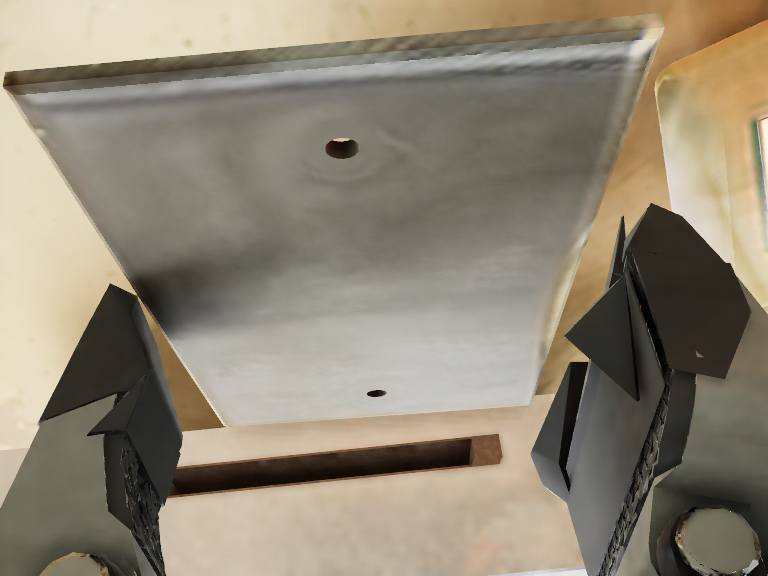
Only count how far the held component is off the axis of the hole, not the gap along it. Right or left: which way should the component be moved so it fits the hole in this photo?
left

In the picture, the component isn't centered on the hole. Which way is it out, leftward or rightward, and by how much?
Rightward, 14.9 mm

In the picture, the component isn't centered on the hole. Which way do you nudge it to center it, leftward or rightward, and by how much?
Leftward, 14.9 mm

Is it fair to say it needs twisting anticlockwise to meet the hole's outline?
Yes

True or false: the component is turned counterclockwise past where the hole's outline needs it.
False

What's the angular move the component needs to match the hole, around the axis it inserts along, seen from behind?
2 degrees counterclockwise

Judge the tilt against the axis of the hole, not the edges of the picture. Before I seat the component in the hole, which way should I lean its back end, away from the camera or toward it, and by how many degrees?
Away from the camera, by 7 degrees.

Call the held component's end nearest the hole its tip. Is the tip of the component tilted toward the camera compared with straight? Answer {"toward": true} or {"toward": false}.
{"toward": false}

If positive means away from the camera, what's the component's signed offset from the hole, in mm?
+3.3 mm

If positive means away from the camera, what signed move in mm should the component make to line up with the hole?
-3.3 mm

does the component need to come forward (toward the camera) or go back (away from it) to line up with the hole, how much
forward, 3.3 mm
